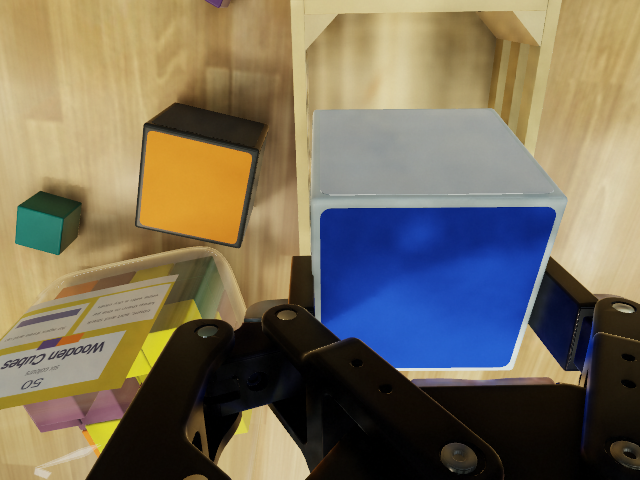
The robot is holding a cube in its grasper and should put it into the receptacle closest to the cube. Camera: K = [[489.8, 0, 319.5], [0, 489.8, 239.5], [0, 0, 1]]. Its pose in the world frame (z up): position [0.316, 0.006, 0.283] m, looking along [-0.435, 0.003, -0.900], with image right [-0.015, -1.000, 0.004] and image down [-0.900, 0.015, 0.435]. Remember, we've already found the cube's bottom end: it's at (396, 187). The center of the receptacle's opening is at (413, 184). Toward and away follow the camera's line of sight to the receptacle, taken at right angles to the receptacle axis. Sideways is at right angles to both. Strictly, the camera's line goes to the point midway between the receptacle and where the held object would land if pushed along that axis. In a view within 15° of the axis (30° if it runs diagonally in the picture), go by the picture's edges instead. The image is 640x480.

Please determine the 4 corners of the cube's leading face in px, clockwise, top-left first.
(312, 108), (494, 107), (464, 253), (315, 254)
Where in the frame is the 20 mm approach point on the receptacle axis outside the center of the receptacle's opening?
(421, 199)
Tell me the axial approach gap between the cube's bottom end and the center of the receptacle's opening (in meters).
0.0195 m
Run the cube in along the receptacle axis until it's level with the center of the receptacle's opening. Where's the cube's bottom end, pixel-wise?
(390, 173)
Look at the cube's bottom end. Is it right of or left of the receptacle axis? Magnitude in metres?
Left, 0.0074 m
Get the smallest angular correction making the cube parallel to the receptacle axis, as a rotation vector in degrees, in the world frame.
[0, 9, 0]
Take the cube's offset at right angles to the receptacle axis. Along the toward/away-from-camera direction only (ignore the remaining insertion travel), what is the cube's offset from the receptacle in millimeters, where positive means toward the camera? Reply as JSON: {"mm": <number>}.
{"mm": 10.0}
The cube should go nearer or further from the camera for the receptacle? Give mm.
Further, 10.0 mm.
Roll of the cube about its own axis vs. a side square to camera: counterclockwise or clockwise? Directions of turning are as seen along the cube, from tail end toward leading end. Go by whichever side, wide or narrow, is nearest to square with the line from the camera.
Clockwise
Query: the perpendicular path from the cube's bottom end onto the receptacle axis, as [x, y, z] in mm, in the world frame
[-5.6, -11.2, 0.0]
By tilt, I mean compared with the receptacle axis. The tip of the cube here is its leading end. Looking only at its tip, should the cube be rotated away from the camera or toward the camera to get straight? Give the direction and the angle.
Away from the camera, 8°
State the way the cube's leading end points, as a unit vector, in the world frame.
[0.16, 0.00, -0.99]
